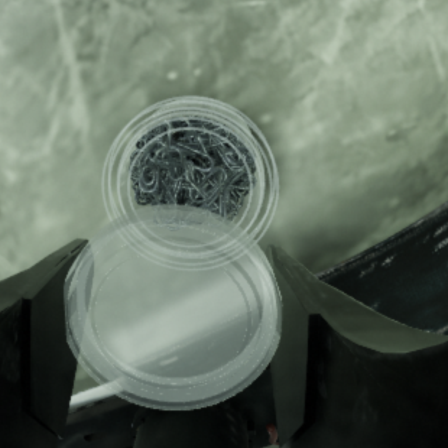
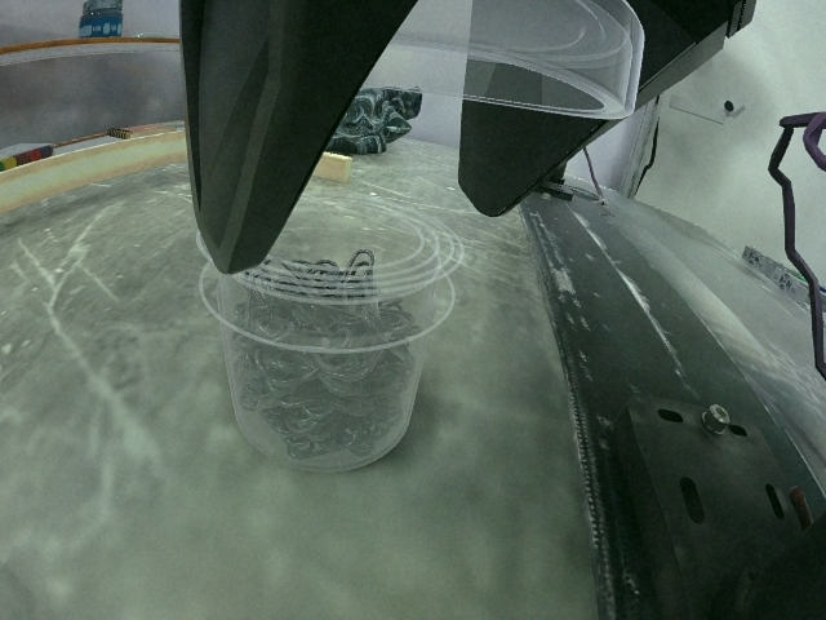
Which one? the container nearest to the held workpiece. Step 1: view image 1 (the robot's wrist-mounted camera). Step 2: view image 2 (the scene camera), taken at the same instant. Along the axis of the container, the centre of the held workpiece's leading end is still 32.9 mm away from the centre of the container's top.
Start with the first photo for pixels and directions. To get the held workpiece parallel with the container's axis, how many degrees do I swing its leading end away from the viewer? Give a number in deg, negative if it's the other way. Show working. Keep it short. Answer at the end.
If it were straight, the held workpiece would be seen about 31° from end-on
It's seen about 27° from end-on
Its back end leans 31 - 27 = 4° toward the viewer, so its leading end points away from the viewer
=> -4

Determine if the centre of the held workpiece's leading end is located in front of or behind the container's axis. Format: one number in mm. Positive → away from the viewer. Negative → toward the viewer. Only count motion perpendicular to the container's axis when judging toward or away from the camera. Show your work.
The first photo: leading end at (173, 304), container at (189, 190)
The second photo: leading end at (437, 80), container at (331, 225)
Let g be the gap along the axis, d the offset away from the first photo's camera, and s the offset to the right in the first photo
s ≈ 1.2 mm
In the first photo it looks 32.4 mm out along the axis: 0.29 g + 0.96 d - 0.01 s = 32.4
In the second photo it looks 24.3 mm out along the axis: 0.94 g - 0.29 d + 0.17 s = 24.3
Solving: g = 33.0 mm, d = 23.8 mm
=> 23.8

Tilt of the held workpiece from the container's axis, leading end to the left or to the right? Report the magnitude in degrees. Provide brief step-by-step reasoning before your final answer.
Leading end at (173, 304)
10 mm back along its center line: (170, 321)
If it were straight, that would be at (169, 323)
The difference has a component of 0.3 px to the right
At about 3.82 px/mm, that's 0.3 / 3.82 = 0.1 mm
Its back end leans asin(0.1 / 10) = 1° that way, so its leading end points to the left
=> left, 1°

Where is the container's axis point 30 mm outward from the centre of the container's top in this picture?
(183, 222)

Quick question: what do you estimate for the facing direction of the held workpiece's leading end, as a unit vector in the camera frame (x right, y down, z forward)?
[0.04, -0.21, 0.98]

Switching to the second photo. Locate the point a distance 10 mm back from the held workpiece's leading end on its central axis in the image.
(445, 22)

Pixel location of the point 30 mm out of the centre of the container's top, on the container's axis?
(347, 87)

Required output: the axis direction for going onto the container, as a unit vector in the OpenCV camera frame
[-0.17, 0.85, 0.51]

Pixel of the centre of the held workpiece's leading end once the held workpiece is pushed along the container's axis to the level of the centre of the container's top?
(403, 268)

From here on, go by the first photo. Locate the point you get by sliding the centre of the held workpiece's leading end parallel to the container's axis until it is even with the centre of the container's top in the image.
(181, 256)
